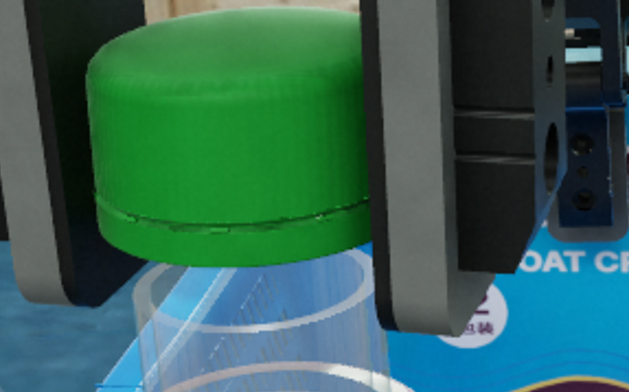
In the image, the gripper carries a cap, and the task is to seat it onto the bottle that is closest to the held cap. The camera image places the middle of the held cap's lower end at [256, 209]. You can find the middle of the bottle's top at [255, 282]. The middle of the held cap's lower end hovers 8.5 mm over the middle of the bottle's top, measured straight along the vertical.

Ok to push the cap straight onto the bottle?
Not yet. Shift the cap 0.8 mm left and 2.7 mm farther from the camera. Then slide it straight on.
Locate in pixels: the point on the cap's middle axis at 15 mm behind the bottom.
[243, 60]
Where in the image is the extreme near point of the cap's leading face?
[262, 267]
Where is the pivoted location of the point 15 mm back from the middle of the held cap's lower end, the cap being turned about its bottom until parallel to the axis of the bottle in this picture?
[240, 60]
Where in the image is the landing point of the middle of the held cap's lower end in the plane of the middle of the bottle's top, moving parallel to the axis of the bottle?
[264, 291]
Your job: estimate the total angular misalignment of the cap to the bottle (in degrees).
1°
